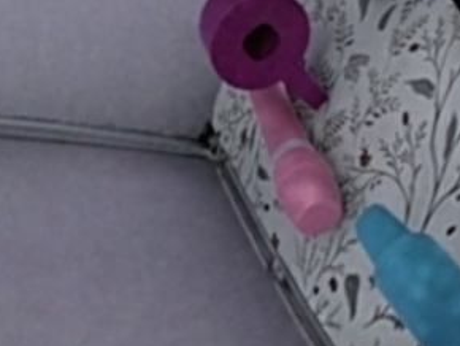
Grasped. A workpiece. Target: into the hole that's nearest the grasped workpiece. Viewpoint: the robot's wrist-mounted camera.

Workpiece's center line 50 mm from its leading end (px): (423, 283)
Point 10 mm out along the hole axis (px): (265, 48)
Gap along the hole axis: 201.8 mm
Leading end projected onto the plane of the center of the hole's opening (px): (249, 47)
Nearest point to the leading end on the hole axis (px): (387, 210)

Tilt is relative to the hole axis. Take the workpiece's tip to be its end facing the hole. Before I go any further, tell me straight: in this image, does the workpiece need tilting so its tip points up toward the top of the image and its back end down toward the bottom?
Yes

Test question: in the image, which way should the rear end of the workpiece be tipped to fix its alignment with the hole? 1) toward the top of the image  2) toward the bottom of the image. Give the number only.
2
